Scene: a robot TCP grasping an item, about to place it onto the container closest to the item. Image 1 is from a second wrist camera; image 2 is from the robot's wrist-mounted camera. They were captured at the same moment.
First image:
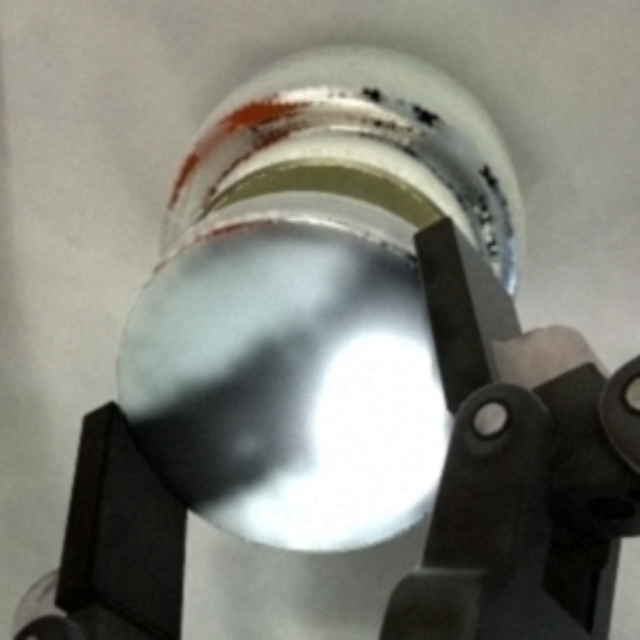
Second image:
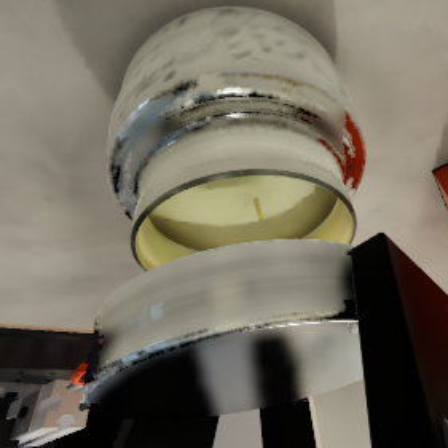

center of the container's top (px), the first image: (325, 304)
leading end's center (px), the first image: (311, 360)
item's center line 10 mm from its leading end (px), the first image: (302, 387)
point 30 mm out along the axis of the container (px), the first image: (304, 378)
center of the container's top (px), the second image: (249, 248)
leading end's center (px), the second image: (254, 316)
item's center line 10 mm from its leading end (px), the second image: (259, 365)
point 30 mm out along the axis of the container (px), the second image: (260, 374)
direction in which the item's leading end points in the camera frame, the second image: [-0.17, -0.73, 0.66]
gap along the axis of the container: 18.9 mm
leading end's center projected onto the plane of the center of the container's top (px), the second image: (247, 244)
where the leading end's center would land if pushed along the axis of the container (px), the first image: (324, 315)

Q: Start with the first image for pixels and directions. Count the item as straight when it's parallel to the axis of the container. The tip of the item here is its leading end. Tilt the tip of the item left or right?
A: Left

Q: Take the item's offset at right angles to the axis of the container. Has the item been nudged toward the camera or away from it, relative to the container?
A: Away from it

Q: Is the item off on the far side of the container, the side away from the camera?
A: Yes
